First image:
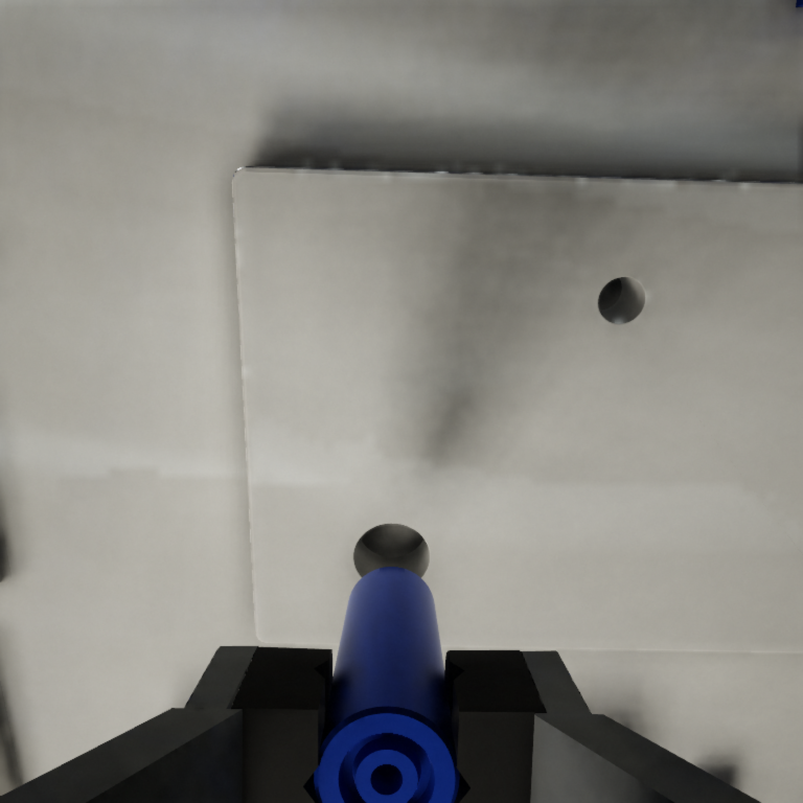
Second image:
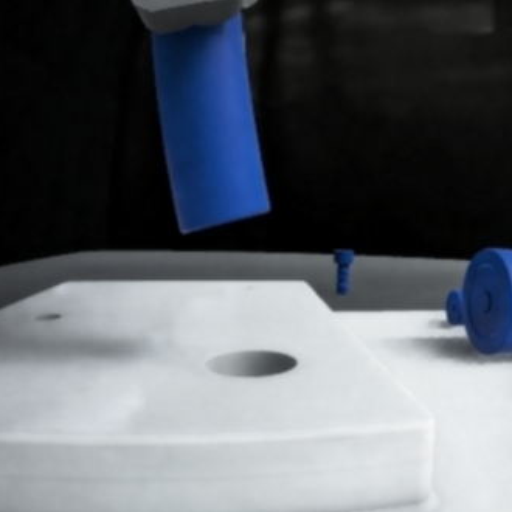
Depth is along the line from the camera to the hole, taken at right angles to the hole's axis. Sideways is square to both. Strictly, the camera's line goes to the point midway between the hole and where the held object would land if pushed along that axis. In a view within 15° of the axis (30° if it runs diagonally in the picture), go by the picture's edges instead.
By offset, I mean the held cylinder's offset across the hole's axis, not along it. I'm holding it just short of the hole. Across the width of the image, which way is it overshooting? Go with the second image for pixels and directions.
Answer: To the left.

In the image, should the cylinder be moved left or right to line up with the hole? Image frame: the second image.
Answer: Right

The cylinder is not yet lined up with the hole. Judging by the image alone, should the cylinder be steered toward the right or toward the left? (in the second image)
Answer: Toward the right

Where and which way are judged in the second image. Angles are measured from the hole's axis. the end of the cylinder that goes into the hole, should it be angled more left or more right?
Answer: left

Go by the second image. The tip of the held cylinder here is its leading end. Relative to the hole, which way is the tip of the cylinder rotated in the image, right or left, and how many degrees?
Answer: Right, 15 degrees

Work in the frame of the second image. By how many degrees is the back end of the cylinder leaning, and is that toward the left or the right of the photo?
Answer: 15°, toward the left.
